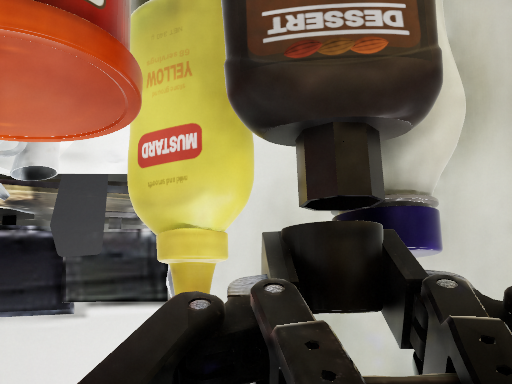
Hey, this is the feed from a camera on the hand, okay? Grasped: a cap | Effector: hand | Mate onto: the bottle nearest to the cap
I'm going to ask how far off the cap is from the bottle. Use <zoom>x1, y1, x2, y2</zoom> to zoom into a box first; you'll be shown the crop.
<zoom>260, 150, 460, 350</zoom>
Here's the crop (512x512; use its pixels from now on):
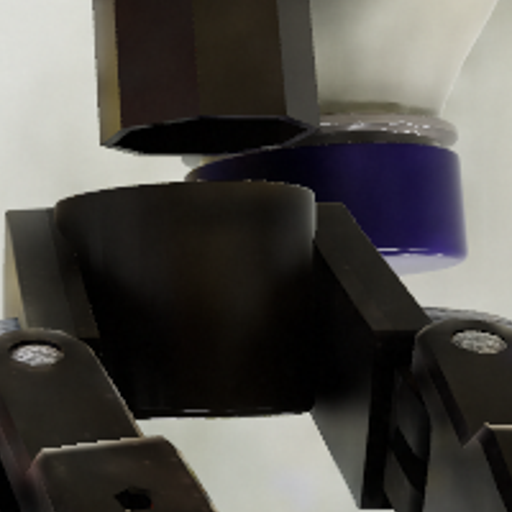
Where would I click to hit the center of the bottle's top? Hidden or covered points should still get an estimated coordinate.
[208, 137]
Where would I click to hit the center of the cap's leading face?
[182, 199]
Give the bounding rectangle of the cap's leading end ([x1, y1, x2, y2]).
[54, 179, 314, 216]
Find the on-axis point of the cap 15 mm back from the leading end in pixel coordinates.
[189, 321]
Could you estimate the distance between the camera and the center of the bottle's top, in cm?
16.4 cm
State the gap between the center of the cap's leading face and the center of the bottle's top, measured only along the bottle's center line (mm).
7
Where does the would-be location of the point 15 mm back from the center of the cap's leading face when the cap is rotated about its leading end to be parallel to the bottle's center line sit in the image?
[190, 321]
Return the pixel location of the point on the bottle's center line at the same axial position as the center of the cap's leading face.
[212, 191]
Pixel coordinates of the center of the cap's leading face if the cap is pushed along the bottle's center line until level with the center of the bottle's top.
[178, 147]
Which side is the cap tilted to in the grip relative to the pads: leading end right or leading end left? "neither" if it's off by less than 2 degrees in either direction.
neither
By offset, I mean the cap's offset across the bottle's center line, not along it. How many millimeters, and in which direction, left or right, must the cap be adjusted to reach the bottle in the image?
4 mm, right
